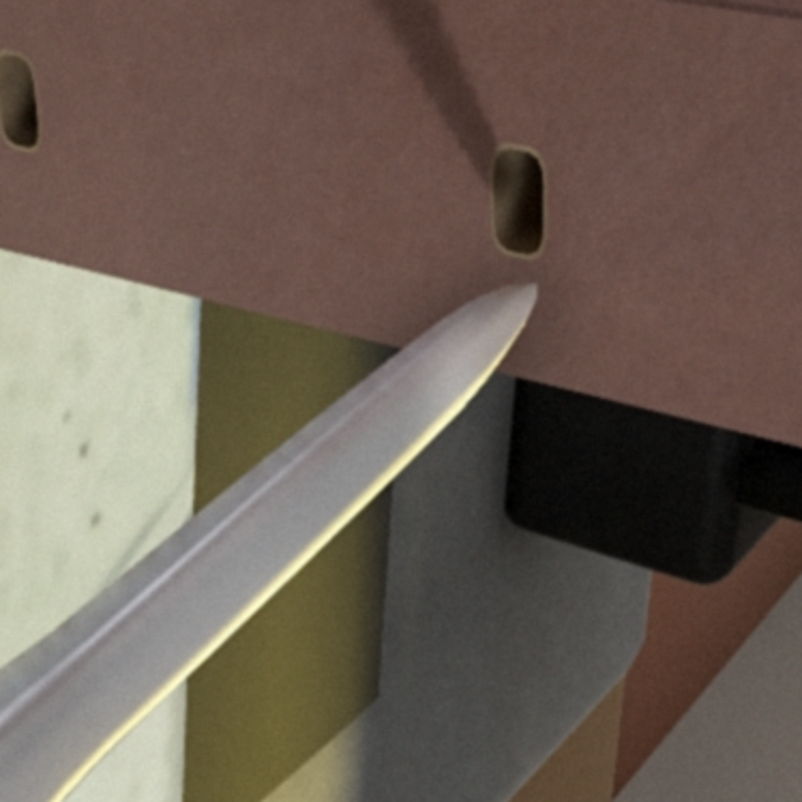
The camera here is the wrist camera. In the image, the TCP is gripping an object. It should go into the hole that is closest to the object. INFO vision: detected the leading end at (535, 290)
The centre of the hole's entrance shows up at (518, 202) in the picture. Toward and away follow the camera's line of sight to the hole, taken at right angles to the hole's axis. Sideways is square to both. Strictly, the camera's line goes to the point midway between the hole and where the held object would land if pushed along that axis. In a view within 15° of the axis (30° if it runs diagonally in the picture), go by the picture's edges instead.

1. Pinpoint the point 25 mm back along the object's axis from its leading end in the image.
(336, 465)
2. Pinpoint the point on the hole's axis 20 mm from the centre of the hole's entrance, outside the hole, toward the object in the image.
(334, 339)
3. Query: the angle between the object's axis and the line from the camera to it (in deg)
29 deg
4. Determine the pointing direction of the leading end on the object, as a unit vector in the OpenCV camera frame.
[0.40, -0.28, 0.87]
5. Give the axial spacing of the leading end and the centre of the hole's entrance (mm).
2.5 mm
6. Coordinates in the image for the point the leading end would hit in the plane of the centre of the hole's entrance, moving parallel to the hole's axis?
(554, 274)
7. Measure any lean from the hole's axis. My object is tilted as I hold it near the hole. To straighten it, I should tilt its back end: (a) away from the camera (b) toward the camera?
a
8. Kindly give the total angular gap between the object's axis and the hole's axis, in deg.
7 deg
